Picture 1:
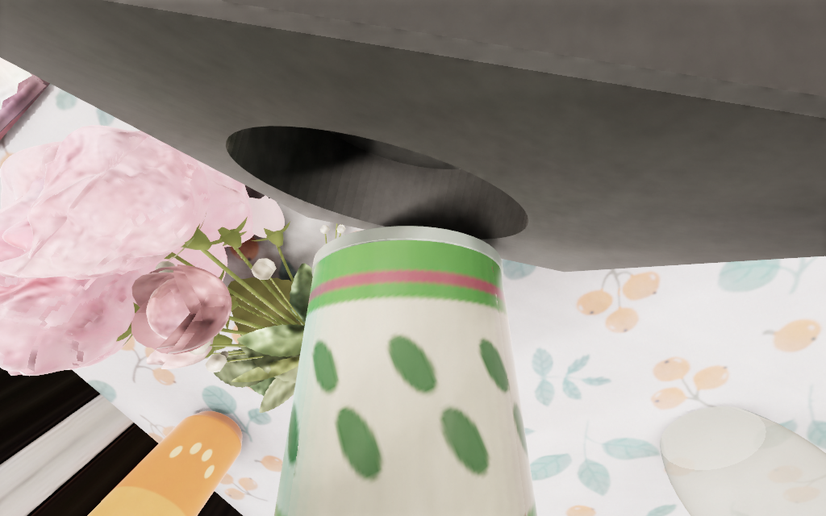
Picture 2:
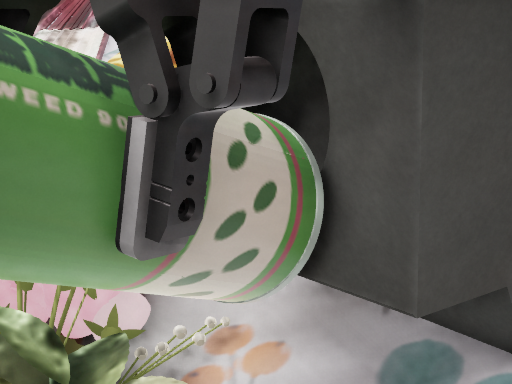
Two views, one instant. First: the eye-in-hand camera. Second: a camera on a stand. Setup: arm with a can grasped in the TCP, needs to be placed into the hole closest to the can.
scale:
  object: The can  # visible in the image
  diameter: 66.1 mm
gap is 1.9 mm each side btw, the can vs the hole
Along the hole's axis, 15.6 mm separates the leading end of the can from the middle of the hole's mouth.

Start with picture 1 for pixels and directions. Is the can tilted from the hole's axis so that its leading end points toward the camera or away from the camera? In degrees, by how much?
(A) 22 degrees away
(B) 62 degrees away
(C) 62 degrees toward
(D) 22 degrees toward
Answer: A
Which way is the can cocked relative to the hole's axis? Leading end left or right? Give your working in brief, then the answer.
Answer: Leading end at (408,272)
50 mm back along its center line: (407,432)
If it were straight, that would be at (377,410)
The difference has a component of 27.0 px right
At about 3.08 px/mm, that's 27.0 / 3.08 = 8.8 mm
Its tail end leans asin(8.8 / 50) = 10° that way, so its leading end points left
So: left
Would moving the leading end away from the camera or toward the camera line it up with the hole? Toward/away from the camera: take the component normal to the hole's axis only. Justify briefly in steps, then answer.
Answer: Picture 1: leading end at (408,272), hole at (384,204)
Picture 2: leading end at (242,208), hole at (261,110)
Let g be the gap along the axis, d the offset away from picture 1's camera, and s the offset to the right in picture 1
s ≈ 11.6 mm
In picture 1 it looks 21.8 mm out along the axis: 0.97 g + 0.23 d - 0.02 s = 21.8
In picture 2 it looks 32.3 mm across the axis (down is positive): 0.93 d + 0.36 s = 32.3
Solving: g = 15.5 mm, d = 30.2 mm
So: toward
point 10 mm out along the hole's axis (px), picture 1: (375,242)
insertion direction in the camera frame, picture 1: [0.22, -0.97, 0.07]
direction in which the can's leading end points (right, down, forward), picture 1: [0.00, -0.91, 0.42]
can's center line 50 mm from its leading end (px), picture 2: (149,188)
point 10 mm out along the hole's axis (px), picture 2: (239,114)
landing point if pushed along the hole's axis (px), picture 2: (276,200)
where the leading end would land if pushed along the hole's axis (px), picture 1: (417,231)
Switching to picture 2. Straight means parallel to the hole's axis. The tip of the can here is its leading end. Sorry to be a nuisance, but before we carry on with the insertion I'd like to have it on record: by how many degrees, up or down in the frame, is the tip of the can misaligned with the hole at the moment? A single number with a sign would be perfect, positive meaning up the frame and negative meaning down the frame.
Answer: -16°
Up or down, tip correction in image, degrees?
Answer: Up 16°
